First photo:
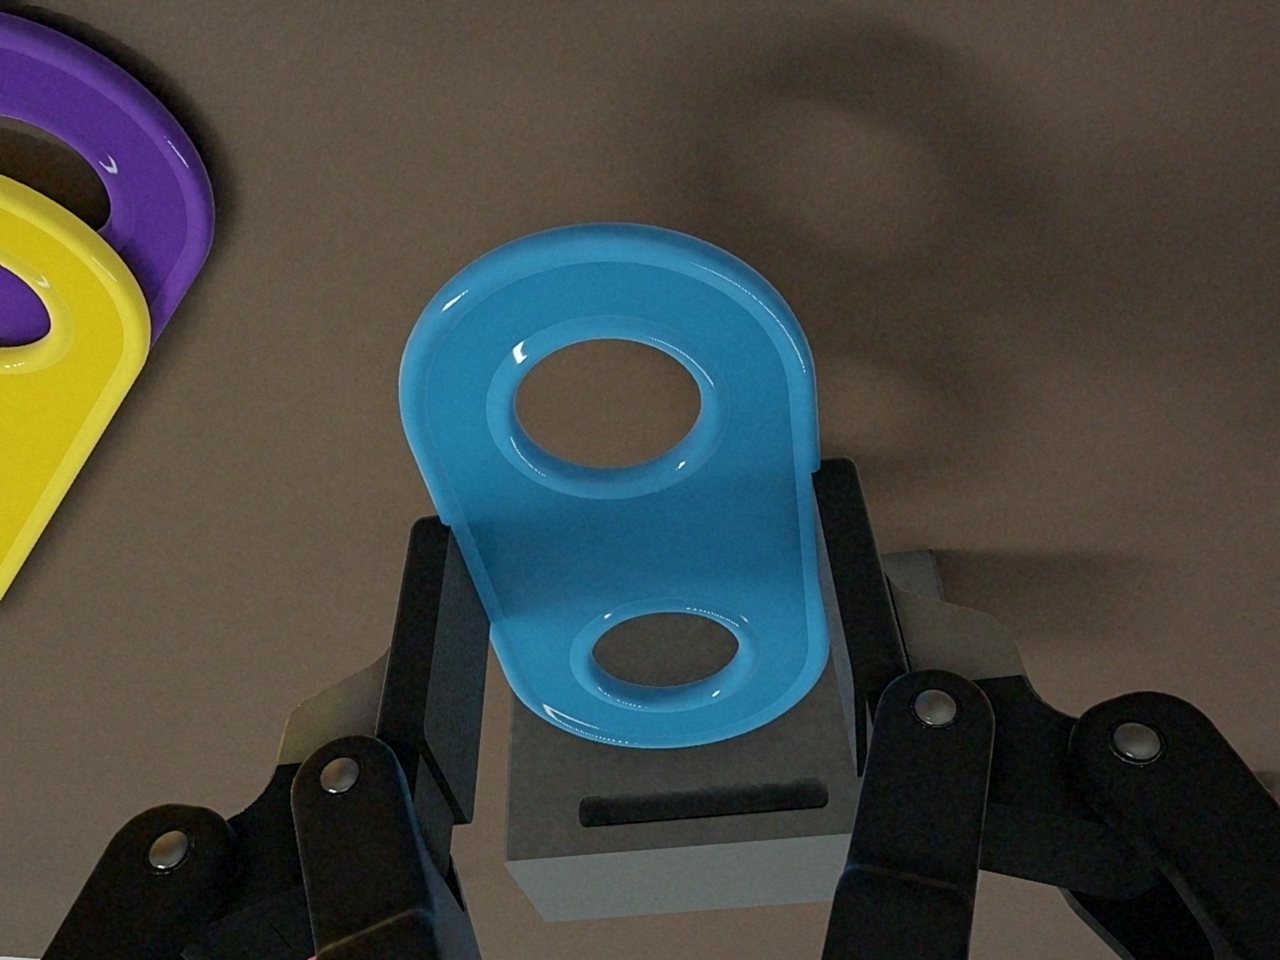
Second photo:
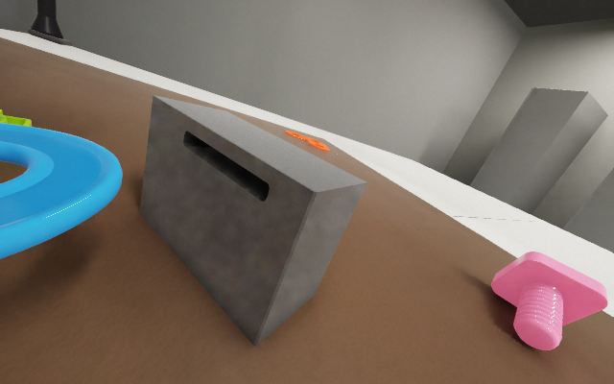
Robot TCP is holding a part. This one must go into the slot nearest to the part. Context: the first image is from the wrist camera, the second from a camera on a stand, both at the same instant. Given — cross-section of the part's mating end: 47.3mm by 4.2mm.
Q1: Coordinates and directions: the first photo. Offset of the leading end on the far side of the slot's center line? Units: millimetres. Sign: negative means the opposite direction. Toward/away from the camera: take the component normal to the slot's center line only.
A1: -0.3
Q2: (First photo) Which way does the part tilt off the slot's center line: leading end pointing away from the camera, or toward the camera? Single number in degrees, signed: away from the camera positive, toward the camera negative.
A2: -7
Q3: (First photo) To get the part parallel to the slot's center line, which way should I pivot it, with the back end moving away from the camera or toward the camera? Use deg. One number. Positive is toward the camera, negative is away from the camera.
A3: 7
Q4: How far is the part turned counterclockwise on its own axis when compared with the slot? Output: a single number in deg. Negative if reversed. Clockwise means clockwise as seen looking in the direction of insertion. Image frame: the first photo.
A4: 1
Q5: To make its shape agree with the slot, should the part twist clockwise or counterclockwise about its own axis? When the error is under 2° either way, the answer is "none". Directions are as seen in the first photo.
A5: none
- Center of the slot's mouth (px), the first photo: (702, 802)
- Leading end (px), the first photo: (686, 739)
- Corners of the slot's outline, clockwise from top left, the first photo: (578, 797), (826, 775), (830, 807), (578, 828)
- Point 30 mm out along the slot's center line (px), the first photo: (684, 737)
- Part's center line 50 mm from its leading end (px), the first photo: (641, 553)
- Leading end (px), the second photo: (115, 159)
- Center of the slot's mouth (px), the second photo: (220, 162)
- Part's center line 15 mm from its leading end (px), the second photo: (22, 167)
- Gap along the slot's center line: 30.0 mm
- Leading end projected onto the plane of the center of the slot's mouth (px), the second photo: (219, 160)
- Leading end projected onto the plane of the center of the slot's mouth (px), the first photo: (704, 803)
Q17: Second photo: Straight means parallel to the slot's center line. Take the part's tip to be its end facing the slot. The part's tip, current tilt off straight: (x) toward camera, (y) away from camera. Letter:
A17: x
